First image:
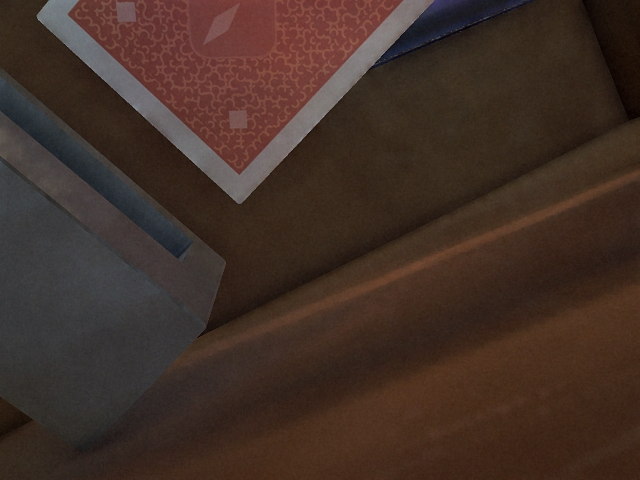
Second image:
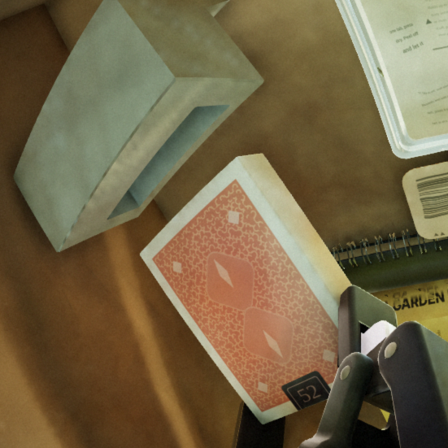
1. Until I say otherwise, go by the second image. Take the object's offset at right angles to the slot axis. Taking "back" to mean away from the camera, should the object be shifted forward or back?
forward
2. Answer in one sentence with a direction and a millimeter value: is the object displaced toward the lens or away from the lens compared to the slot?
It is displaced 6.7 mm away from the lens.
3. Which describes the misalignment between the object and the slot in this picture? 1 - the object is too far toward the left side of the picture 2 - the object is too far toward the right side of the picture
2
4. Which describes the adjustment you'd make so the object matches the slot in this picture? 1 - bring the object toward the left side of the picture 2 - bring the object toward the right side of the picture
1
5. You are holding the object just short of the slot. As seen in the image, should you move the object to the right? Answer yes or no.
No
